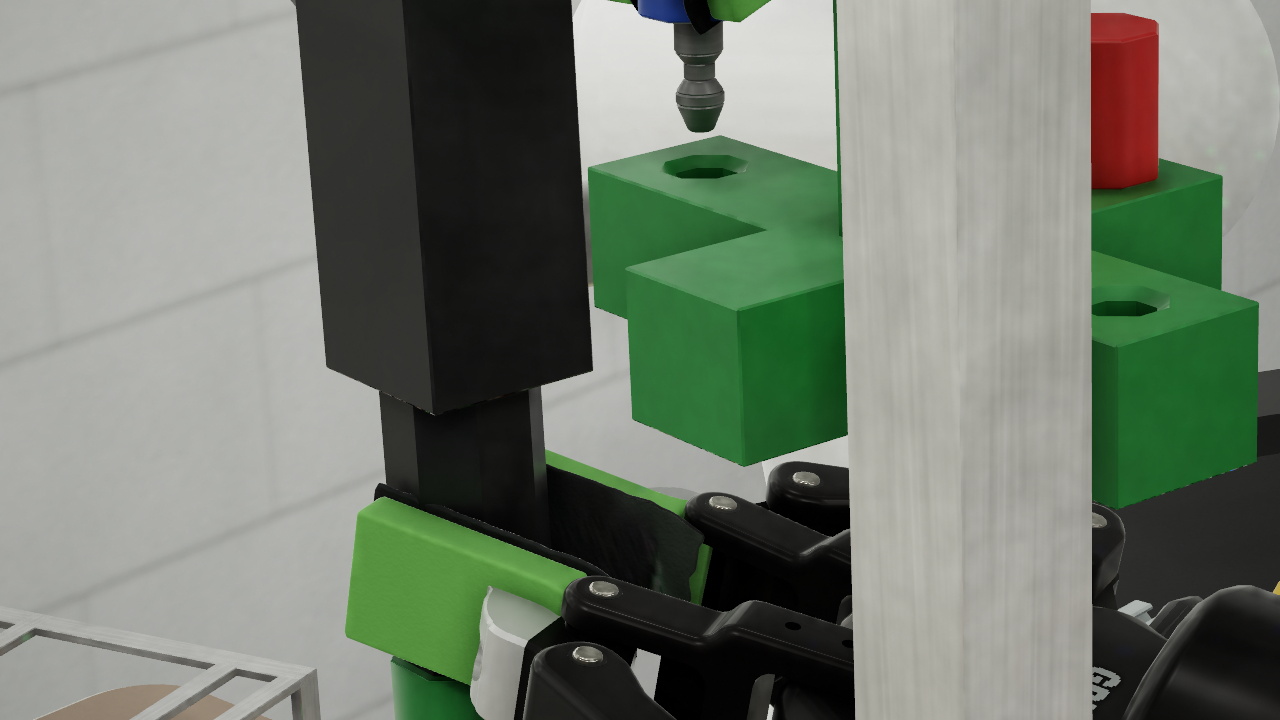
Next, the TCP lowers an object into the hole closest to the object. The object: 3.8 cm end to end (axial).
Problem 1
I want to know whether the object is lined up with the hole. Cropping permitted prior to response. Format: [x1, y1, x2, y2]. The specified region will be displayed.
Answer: [610, 30, 820, 240]
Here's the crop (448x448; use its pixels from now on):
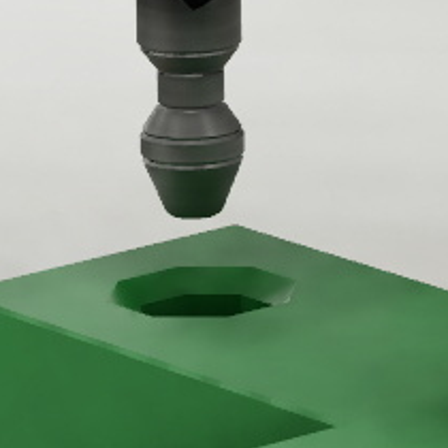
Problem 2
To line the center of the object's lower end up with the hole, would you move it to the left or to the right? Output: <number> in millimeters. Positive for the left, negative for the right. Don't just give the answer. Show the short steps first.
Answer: Lower end at [194, 214], hole at [202, 291]
Gap along the axis ≈ 3.3 mm
Pushed straight in, it lands at [196, 262]
Its miss has a component of 4.8 px to the left
Scale that way ≈ 15.06 px/mm
Offset = 4.8 / 15.06 = 0.3 mm
Answer: -0.3
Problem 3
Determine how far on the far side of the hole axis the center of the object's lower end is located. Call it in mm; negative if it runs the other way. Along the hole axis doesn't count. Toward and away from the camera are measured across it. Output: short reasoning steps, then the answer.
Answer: Lower end at [194, 214], hole at [202, 291]
Gap along the axis ≈ 3.3 mm
Pushed straight in, it lands at [196, 262]
Its miss has a component of 29.5 px further from the camera
Scale that way ≈ 4.14 px/mm
Offset = 29.5 / 4.14 = 7.1 mm
Answer: 7.1
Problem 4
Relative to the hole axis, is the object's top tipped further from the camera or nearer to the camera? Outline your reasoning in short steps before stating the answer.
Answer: If it were straight, the object would be seen about 75° from end-on
It's seen about 77° from end-on
Its top leans 77 - 75 = 2° further from the camera, so its lower end points nearer to the camera
Answer: Further
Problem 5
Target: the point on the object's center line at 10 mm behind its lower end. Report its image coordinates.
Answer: [190, 67]
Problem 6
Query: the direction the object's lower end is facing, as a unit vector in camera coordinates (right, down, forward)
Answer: [0.03, 0.96, 0.29]
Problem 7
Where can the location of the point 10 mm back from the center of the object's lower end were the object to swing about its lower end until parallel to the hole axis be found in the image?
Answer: [188, 68]
